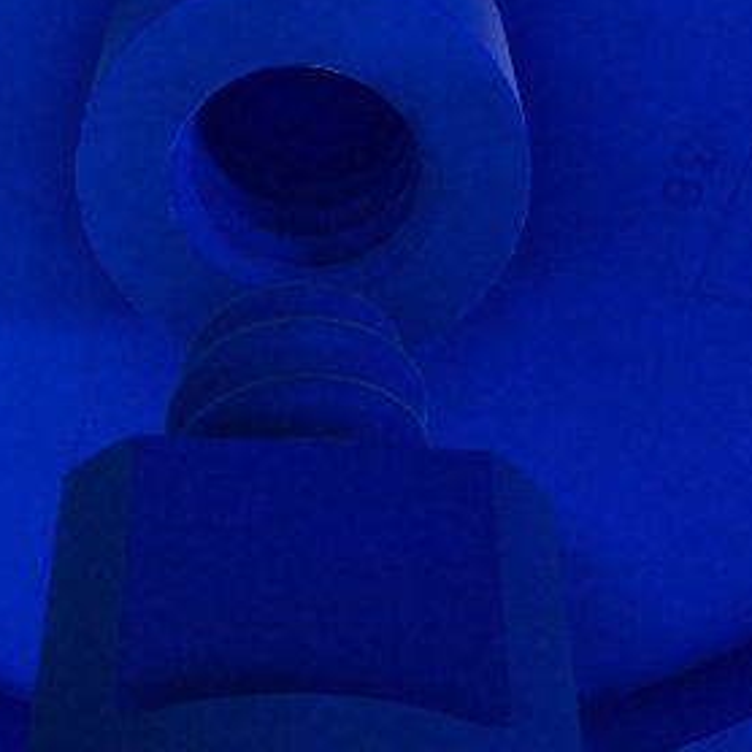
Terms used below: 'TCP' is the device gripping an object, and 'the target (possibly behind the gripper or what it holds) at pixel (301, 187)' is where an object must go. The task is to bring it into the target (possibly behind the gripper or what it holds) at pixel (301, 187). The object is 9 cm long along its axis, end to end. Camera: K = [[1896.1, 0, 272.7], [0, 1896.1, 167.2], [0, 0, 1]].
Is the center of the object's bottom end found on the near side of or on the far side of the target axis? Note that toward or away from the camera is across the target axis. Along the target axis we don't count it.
far side
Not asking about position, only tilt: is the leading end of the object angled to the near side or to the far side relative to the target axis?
near side
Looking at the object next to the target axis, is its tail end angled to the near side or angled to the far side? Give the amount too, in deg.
14.4 degrees to the far side
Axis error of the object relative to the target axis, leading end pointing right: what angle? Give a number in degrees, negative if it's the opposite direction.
-0.8
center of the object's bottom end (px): (299, 345)
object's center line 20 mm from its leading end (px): (298, 528)
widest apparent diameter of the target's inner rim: 271 px
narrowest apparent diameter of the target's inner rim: 240 px
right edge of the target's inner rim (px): (437, 190)
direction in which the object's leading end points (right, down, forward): [0.01, -0.65, 0.76]
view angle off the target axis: 26.5 degrees
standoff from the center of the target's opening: 21.5 mm
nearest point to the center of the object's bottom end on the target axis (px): (298, 299)
